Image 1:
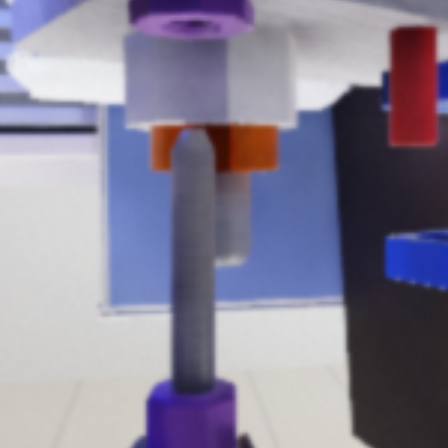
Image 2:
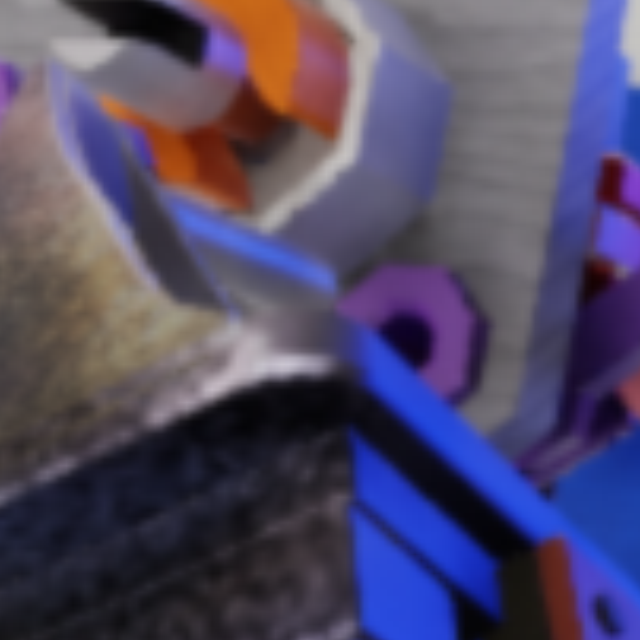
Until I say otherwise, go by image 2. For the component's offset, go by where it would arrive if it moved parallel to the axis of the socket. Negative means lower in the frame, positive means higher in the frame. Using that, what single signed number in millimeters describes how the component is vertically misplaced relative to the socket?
+2 mm

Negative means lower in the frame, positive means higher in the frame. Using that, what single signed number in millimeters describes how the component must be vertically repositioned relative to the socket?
-2 mm

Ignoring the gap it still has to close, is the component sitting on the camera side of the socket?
No
